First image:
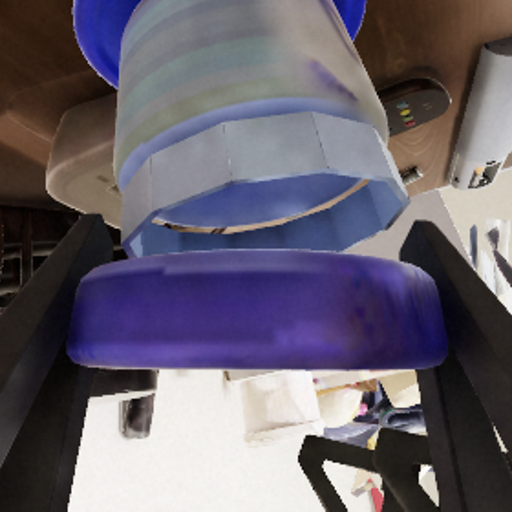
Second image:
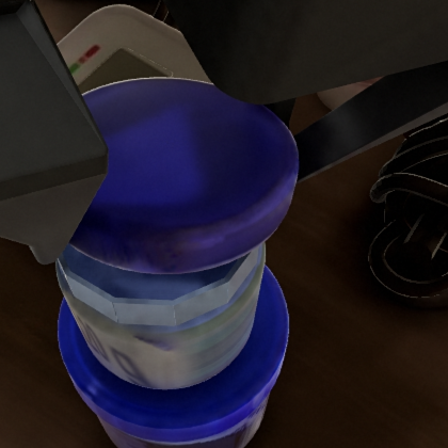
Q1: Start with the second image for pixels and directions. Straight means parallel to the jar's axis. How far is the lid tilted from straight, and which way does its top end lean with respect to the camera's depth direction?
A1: 10 degrees, top end away from the camera
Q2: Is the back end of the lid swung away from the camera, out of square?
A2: Yes
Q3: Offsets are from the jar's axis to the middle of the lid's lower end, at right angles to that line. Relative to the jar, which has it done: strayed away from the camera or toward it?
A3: away
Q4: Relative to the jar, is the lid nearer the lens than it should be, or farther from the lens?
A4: Farther
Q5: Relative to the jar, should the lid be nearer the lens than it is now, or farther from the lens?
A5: Nearer
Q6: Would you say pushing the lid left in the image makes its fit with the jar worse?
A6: No
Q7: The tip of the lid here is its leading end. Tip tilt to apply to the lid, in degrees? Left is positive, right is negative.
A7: -6°
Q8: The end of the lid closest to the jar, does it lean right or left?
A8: It leans left.
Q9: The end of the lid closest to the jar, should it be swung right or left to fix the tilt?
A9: It should be swung right.
